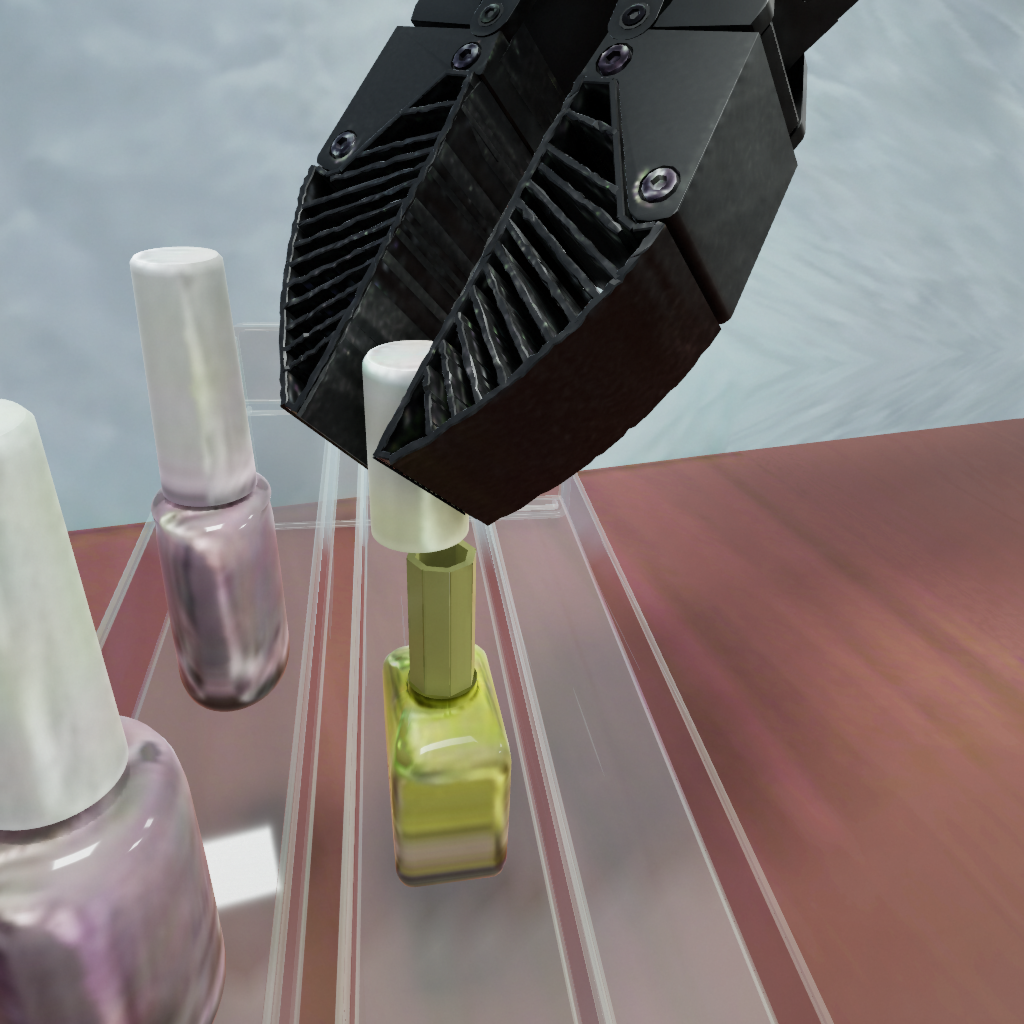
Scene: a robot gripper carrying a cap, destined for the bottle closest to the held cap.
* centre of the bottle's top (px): x=441, y=553
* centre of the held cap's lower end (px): x=420, y=527
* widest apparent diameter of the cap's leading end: 97 px
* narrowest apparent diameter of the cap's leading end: 48 px
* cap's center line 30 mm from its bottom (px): x=414, y=354
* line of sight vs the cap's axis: 60 deg
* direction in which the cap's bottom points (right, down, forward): [-0.02, 0.88, 0.48]
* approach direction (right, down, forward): [-0.03, 0.88, 0.48]
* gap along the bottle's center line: 6 mm
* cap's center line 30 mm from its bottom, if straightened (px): x=416, y=354
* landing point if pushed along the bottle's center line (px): x=421, y=560
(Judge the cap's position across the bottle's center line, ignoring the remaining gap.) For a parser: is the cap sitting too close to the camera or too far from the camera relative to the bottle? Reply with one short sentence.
It is too close to the camera.
